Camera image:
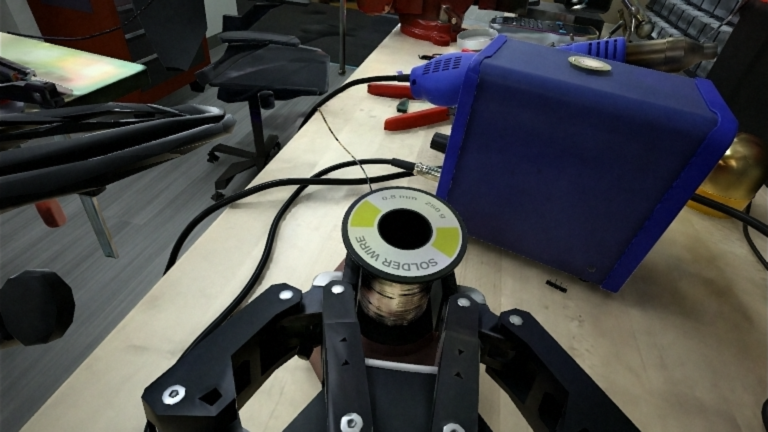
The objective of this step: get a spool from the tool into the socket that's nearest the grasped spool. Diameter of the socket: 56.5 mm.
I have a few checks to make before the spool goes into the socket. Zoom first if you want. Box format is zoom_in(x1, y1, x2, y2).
zoom_in(180, 50, 530, 400)
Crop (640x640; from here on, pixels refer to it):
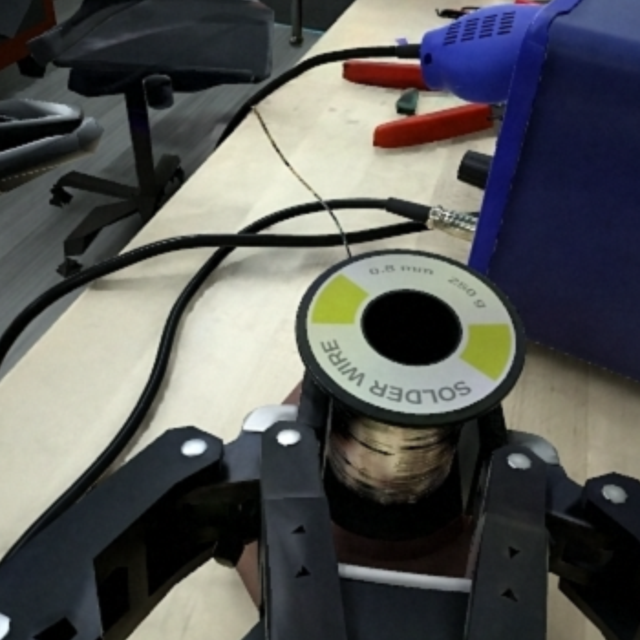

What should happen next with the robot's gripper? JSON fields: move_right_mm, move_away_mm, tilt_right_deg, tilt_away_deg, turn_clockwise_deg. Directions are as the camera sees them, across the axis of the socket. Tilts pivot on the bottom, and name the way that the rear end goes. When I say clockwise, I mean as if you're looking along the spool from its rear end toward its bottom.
{"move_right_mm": 0.0, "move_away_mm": -3.5, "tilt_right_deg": 0, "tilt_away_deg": 6, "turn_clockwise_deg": 0}
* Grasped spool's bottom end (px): (388, 451)
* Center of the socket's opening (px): (384, 471)
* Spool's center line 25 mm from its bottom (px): (398, 400)
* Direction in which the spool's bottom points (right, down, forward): [-0.09, 0.69, 0.72]
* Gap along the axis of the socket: 0.5 cm
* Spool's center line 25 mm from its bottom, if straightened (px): (399, 392)
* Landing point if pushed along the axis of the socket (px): (386, 462)
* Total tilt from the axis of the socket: 6°
